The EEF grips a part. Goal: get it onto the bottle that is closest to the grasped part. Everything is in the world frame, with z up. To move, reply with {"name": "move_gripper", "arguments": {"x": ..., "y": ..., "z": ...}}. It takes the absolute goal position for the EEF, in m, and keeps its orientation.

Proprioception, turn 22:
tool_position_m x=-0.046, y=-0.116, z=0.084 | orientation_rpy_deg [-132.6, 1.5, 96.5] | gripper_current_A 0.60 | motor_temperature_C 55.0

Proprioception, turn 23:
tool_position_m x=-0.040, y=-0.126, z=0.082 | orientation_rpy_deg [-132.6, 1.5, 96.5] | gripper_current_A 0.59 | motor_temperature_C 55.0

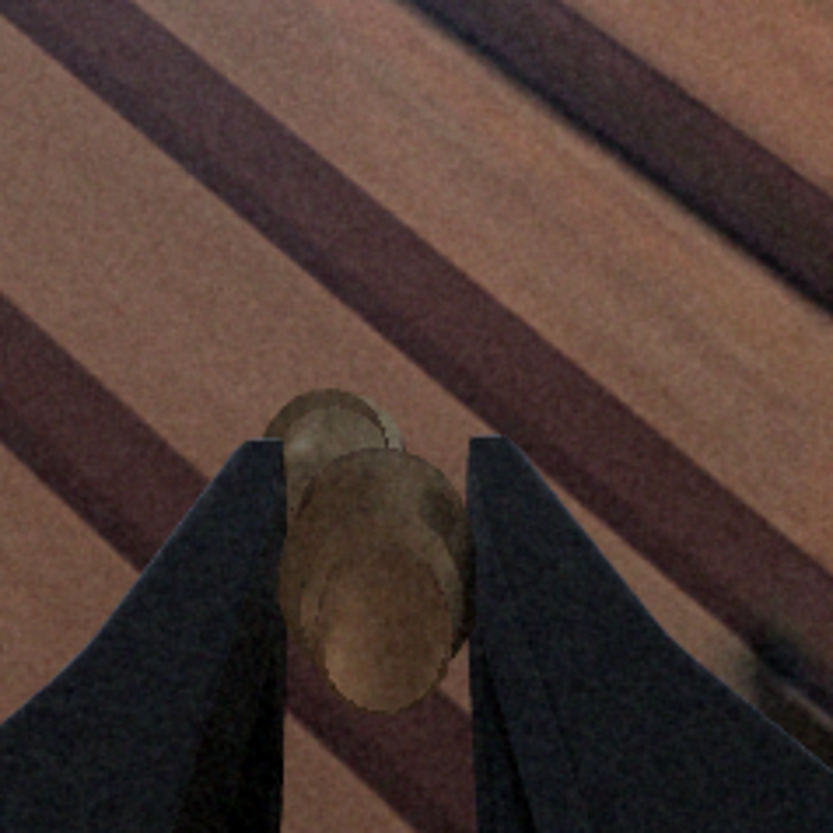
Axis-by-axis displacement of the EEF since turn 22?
x=0.006, y=-0.010, z=-0.002
